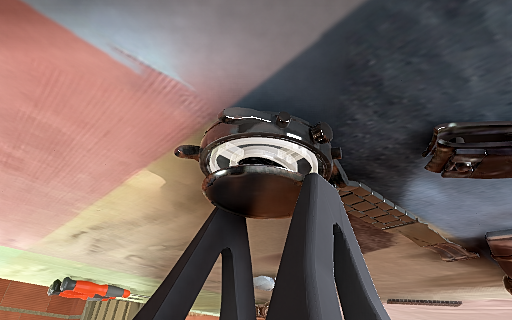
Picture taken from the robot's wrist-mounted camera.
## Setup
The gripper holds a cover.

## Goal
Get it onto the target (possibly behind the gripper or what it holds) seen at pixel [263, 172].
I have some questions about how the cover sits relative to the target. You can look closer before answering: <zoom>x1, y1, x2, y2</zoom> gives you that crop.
<zoom>150, 80, 360, 290</zoom>
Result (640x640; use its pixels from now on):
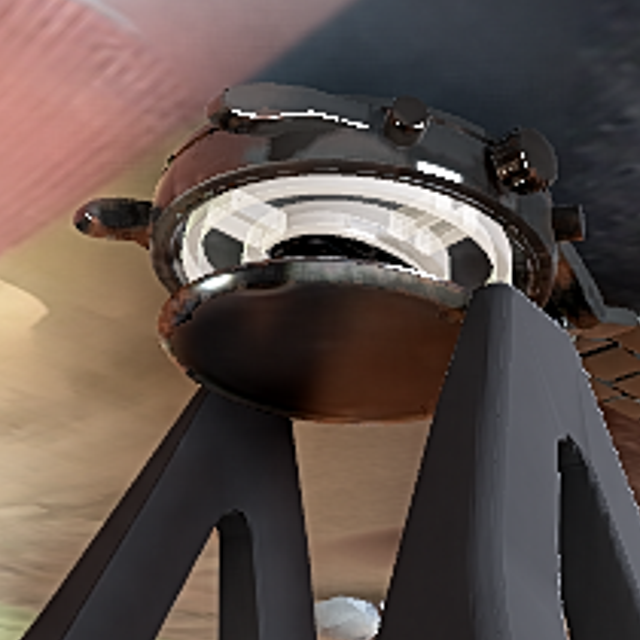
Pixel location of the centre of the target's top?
(344, 282)
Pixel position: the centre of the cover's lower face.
(337, 342)
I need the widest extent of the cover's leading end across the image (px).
358
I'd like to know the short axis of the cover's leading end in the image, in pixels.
159
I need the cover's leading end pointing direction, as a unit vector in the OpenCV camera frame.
[0.08, -0.85, 0.52]
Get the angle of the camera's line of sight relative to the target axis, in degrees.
61
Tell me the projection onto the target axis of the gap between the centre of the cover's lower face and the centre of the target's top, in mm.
5
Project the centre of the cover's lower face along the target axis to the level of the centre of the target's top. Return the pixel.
(341, 299)
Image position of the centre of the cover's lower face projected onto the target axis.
(340, 327)
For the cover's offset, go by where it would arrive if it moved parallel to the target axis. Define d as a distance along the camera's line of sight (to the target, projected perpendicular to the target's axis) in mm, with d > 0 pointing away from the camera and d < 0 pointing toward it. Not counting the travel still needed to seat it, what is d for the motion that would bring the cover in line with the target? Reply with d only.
-4
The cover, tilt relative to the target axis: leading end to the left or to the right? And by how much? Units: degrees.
1° left
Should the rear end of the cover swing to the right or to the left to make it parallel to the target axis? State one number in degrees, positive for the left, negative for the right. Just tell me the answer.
1
